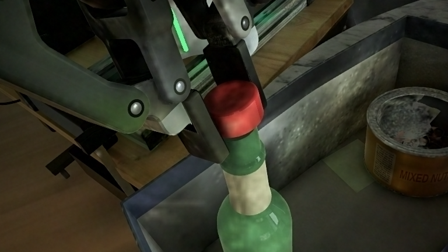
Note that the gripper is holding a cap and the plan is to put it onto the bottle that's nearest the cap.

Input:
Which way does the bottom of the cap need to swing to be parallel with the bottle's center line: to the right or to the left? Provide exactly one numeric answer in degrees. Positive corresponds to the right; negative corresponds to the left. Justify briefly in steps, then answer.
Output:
Bottom at x=236, y=118
10 mm back along its center line: x=230, y=101
If it were straight, that would be at x=232, y=101
The difference has a component of 1.6 px to the left
At about 2.25 px/mm, that's 1.6 / 2.25 = 0.7 mm
Its top leans asin(0.7 / 10) = 4° that way, so its bottom points to the right
Final answer: -4
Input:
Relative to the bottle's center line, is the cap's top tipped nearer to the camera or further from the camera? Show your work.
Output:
If it were straight, the cap would be seen about 49° from end-on
It's seen about 52° from end-on
Its top leans 52 - 49 = 3° further from the camera, so its bottom points nearer to the camera
Final answer: further
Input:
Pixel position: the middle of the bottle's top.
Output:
x=234, y=125
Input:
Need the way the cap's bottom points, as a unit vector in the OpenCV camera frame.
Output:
[0.29, 0.72, 0.63]
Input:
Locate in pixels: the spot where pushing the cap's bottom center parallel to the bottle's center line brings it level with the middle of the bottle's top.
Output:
x=238, y=124
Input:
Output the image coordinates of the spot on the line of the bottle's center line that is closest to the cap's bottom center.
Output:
x=232, y=118
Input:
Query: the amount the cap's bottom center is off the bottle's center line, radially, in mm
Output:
2.0 mm
